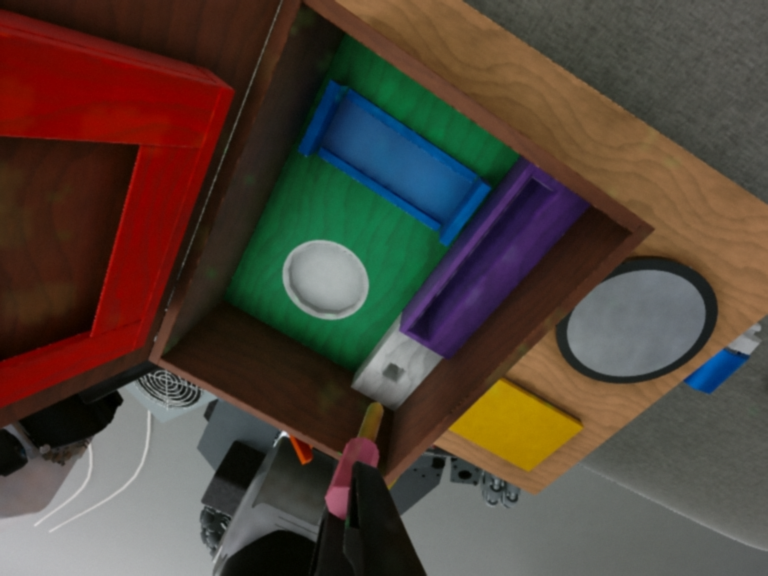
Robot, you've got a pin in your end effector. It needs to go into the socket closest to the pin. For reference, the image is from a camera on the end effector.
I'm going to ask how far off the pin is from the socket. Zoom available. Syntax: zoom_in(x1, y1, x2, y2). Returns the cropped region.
zoom_in(310, 330, 470, 490)
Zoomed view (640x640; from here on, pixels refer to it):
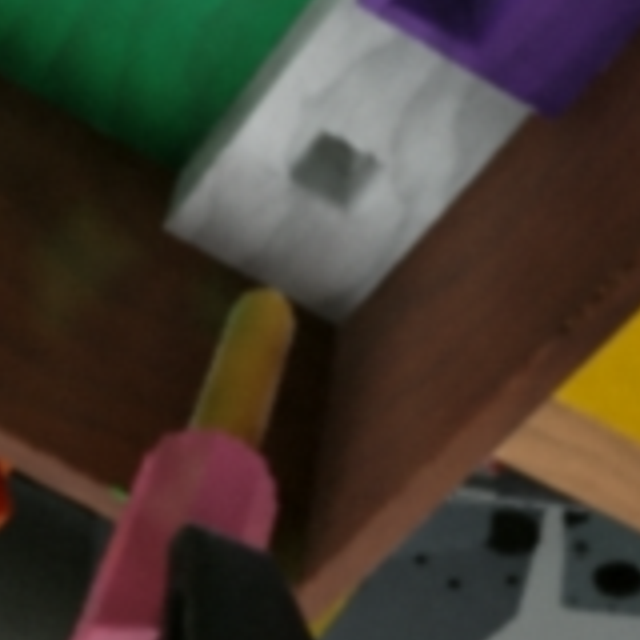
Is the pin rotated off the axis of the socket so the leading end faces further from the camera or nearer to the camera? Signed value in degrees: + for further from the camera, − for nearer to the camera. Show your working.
If it were straight, the pin would be seen about 45° from end-on
It's seen about 32° from end-on
Its rear end leans 45 - 32 = 13° nearer to the camera, so its leading end points further from the camera
So: 13
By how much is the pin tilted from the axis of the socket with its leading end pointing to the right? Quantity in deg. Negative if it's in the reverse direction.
3
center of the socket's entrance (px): [335, 172]
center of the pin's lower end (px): [268, 302]
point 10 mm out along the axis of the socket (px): [325, 231]
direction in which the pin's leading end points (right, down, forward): [0.16, -0.24, 0.96]
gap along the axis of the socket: 21.9 mm
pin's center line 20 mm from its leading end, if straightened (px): [236, 461]
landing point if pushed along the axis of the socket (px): [296, 164]
